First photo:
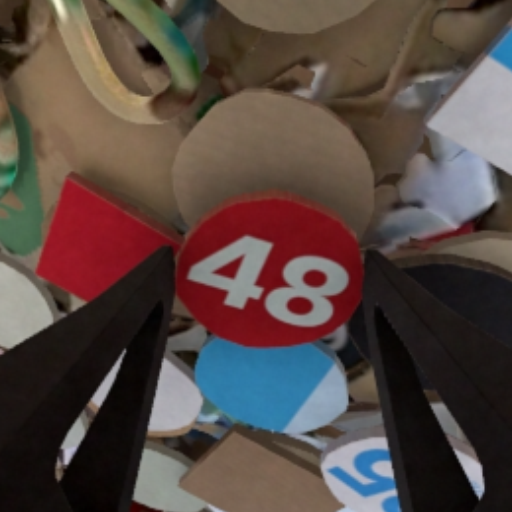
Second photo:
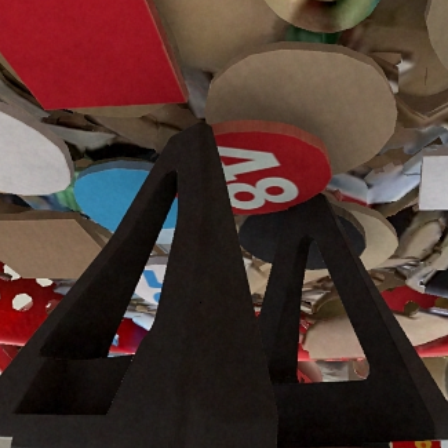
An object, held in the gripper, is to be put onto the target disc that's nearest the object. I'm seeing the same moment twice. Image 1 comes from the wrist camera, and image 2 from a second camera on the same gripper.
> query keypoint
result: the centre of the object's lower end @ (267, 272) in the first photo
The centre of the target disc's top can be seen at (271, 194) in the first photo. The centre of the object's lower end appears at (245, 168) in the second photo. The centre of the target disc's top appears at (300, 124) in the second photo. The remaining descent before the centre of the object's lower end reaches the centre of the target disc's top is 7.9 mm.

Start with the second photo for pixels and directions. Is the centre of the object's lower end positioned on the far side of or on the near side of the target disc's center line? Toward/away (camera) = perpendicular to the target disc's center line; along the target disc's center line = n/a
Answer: far side
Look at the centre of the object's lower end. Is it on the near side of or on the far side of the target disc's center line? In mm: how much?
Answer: 15.6 mm to the far side
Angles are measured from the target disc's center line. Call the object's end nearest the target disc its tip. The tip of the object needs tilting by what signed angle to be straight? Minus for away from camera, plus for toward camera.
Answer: -6°
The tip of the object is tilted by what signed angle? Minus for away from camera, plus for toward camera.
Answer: +6°
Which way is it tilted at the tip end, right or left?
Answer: left
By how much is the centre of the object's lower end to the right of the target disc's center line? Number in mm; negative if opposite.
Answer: -15.9
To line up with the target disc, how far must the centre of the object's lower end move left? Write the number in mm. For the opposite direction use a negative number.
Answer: -15.9
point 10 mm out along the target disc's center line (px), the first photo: (265, 213)
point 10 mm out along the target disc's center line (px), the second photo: (298, 148)
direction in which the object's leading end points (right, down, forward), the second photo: [-0.02, -0.83, 0.56]
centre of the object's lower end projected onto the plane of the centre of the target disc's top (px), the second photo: (248, 149)
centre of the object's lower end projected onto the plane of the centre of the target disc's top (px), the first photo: (272, 254)
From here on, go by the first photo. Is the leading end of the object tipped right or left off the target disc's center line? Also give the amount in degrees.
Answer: 9° left
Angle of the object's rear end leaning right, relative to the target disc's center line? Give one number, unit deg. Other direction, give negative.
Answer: 9
